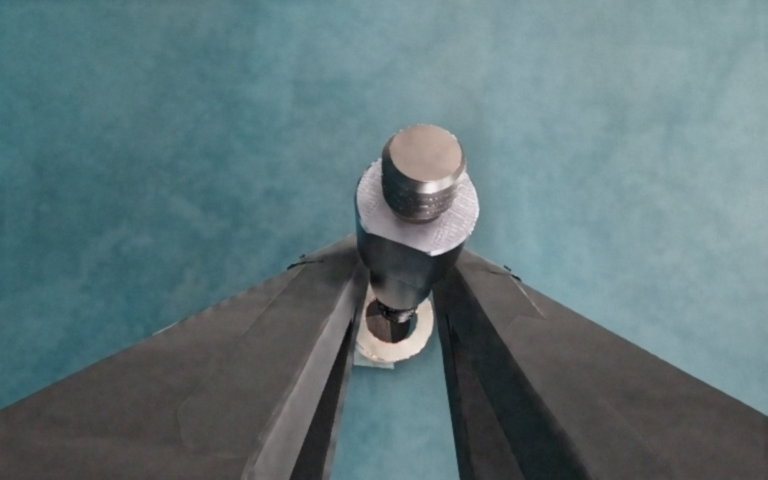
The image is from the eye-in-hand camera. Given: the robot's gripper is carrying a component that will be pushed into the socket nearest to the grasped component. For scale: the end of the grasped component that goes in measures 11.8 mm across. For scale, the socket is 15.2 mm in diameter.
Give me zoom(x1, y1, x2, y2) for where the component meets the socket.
zoom(340, 220, 500, 380)
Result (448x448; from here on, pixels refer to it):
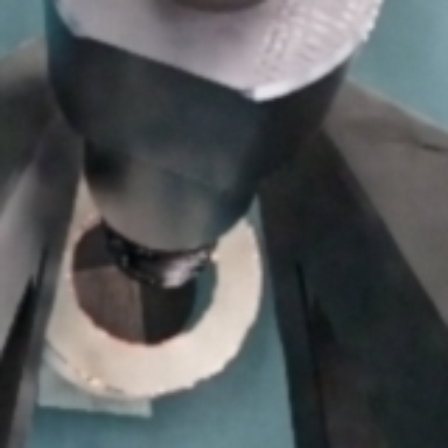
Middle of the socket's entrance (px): [144, 270]
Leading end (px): [160, 234]
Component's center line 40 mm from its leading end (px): [194, 58]
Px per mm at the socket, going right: 9.5
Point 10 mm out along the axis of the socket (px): [161, 254]
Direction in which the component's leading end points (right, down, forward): [-0.03, 0.44, 0.90]
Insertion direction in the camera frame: [-0.15, 0.33, 0.93]
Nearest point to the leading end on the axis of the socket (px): [156, 259]
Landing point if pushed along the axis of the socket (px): [148, 246]
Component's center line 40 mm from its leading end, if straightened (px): [265, 125]
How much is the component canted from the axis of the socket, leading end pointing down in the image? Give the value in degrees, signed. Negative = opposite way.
+7
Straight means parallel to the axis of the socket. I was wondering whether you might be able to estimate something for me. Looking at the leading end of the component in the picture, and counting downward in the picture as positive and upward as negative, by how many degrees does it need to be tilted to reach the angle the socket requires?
-7°
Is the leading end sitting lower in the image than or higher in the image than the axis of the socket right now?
Higher
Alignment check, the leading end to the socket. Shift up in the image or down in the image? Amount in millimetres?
Down, 2.5 mm
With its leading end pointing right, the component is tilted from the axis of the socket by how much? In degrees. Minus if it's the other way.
+7
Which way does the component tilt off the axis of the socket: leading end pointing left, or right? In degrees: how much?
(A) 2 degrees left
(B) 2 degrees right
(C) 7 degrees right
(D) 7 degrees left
C
